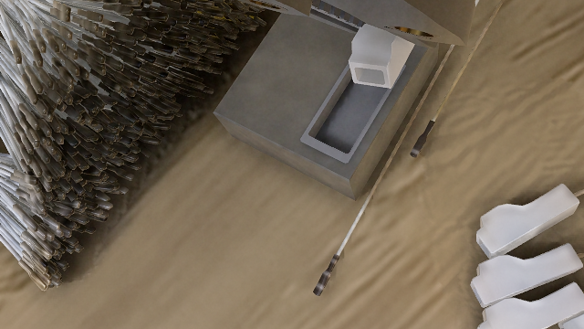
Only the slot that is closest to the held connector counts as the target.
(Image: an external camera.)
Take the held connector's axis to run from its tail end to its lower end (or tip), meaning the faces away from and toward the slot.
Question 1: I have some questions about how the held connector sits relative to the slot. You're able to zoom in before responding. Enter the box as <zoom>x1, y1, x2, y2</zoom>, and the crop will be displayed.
<zoom>170, 0, 480, 310</zoom>
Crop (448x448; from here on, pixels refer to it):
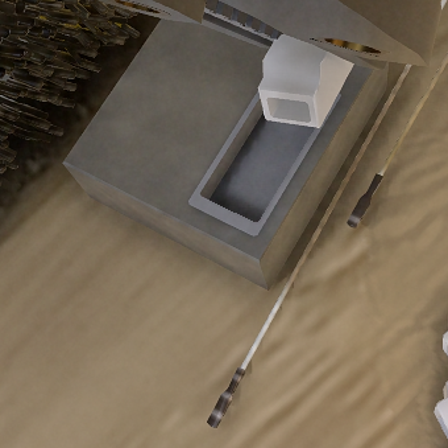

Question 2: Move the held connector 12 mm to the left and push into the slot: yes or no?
No. Tilt the held connector's tail end 2° to the right and 18° toward the viewer, pivoting on its lower end. Turn it 8° clockwise, as seen from its tail end. Then make that move, and push it straight in.

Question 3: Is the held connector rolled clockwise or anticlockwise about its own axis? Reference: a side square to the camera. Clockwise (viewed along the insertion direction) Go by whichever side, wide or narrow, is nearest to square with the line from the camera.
clockwise

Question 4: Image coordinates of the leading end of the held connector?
(321, 72)

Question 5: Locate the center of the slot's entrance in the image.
(265, 148)

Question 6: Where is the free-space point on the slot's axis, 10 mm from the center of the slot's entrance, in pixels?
(259, 123)

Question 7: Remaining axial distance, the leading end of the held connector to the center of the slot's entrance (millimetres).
26 mm

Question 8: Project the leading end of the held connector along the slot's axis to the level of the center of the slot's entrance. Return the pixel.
(325, 144)
